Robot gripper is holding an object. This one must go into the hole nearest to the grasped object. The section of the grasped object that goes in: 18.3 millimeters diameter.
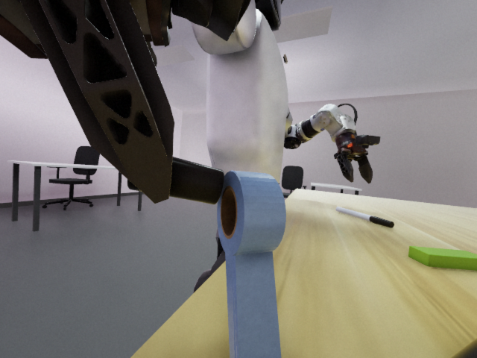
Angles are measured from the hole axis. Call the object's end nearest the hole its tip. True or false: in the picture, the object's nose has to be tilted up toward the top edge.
True
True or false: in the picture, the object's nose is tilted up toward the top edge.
False
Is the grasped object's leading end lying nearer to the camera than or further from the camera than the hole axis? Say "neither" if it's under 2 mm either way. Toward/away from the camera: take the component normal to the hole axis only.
further
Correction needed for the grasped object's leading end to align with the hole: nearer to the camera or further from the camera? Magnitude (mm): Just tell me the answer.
nearer, 8.5 mm
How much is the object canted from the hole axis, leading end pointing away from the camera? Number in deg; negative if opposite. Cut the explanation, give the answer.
0
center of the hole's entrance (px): [227, 211]
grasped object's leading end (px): [218, 187]
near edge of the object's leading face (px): [223, 186]
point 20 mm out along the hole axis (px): [182, 212]
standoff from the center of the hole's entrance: 2.5 mm
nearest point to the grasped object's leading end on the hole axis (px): [222, 211]
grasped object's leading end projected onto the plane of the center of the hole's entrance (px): [223, 187]
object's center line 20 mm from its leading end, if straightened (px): [176, 185]
